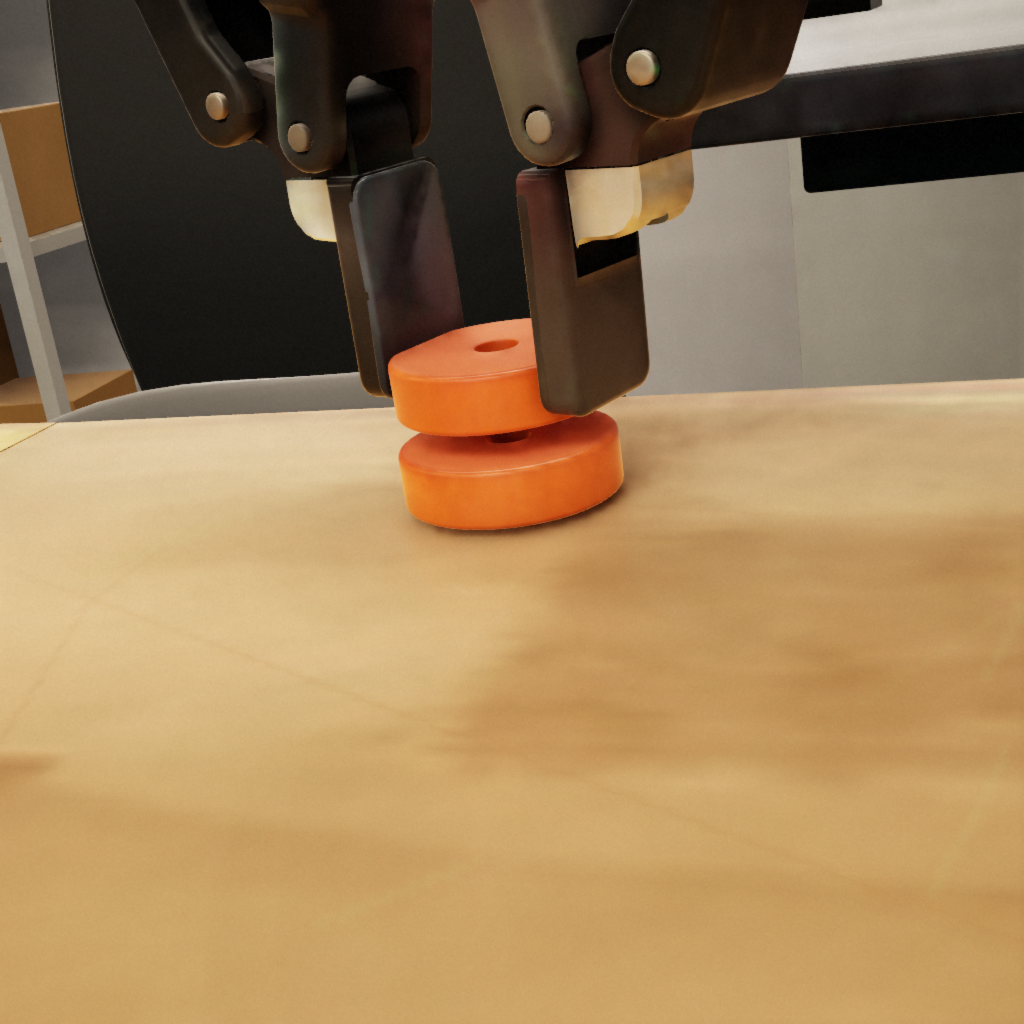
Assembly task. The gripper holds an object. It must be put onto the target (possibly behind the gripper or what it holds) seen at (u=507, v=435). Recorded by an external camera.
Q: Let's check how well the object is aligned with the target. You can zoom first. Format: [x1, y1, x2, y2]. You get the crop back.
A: [300, 170, 700, 570]
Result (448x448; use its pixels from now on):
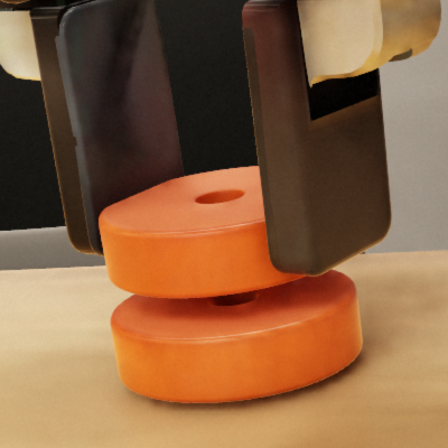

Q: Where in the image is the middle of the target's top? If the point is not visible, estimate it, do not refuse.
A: (232, 297)

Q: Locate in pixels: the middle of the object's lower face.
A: (230, 261)

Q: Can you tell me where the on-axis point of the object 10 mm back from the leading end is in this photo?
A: (220, 197)

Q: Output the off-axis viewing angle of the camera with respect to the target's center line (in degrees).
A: 74°

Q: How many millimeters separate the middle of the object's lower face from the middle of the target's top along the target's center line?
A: 4 mm

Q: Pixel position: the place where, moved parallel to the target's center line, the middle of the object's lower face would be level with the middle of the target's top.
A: (234, 289)

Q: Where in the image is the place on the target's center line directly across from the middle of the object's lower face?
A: (228, 269)

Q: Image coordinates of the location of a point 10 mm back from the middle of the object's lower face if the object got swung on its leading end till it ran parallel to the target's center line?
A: (221, 196)

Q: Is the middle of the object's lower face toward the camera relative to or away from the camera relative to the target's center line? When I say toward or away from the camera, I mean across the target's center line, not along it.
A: Away

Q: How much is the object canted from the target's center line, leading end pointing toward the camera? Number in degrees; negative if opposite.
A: -1
